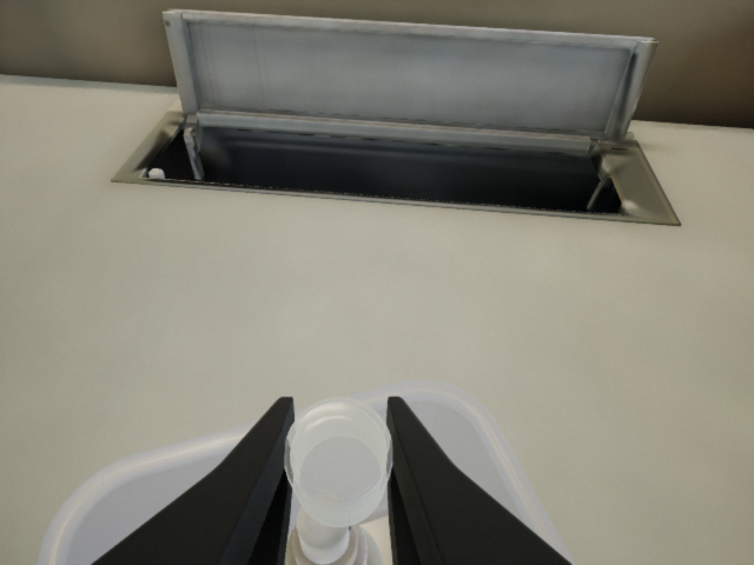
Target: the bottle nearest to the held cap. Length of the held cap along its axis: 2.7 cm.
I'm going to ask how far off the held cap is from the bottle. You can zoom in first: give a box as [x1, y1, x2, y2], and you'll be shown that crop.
[200, 305, 460, 565]
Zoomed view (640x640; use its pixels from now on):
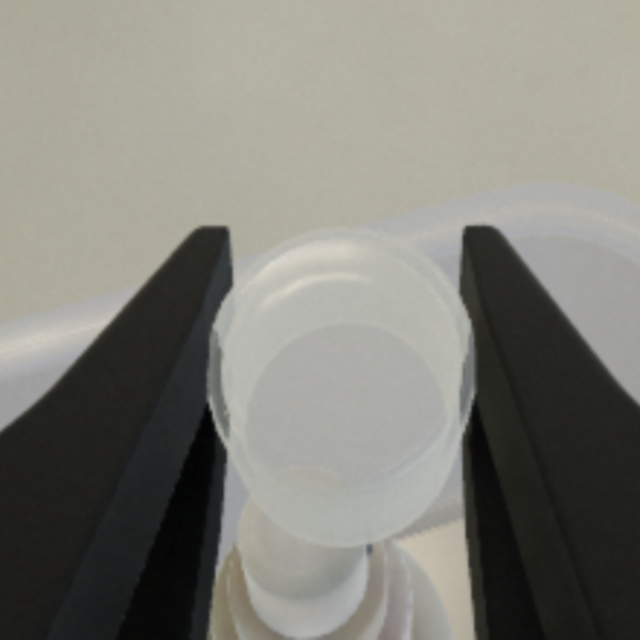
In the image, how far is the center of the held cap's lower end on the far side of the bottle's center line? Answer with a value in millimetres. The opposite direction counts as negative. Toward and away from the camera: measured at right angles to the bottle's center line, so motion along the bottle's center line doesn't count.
+2
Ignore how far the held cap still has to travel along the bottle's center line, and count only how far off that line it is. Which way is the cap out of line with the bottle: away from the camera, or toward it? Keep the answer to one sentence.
It is out of line away from the camera.
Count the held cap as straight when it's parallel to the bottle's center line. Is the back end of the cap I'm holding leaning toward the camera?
Yes.
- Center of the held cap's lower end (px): (346,424)
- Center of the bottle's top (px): (301,526)
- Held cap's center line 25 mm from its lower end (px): (342,359)
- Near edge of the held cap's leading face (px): (359,547)
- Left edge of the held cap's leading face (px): (233,440)
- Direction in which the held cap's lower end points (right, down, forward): [-0.05, 0.53, 0.85]
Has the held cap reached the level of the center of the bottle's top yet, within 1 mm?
No
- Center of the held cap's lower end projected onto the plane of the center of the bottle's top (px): (350,502)
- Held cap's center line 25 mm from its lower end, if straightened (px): (339,290)
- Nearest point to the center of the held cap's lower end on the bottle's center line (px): (292,450)
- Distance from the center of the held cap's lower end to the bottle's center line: 6 mm
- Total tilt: 13 degrees
